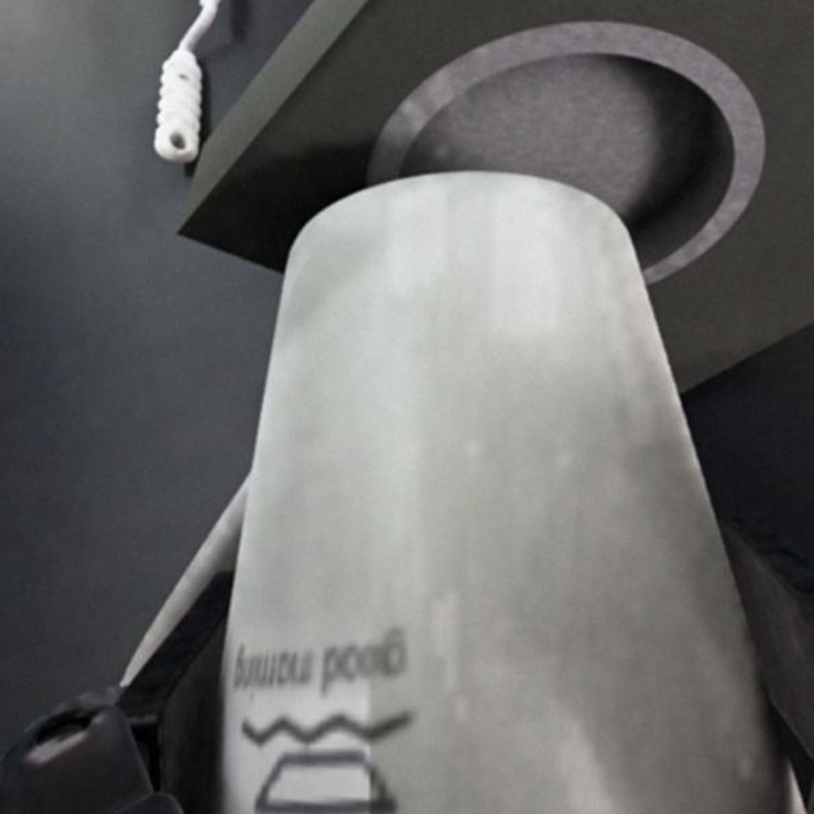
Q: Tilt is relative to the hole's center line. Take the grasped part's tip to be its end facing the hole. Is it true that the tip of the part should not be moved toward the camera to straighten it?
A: Yes

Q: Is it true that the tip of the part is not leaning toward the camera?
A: No

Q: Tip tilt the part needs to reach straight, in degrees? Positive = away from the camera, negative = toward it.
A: +12°

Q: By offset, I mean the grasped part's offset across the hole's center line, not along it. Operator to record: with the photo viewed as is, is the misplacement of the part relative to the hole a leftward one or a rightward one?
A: Leftward

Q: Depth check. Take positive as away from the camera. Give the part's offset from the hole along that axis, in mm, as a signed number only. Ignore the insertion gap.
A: +4.0

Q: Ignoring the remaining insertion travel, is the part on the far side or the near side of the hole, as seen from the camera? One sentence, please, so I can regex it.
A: It is on the far side.

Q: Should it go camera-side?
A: Yes.

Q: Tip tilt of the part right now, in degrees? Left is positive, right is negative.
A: -2°

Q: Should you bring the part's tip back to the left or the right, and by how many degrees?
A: The left, 2°
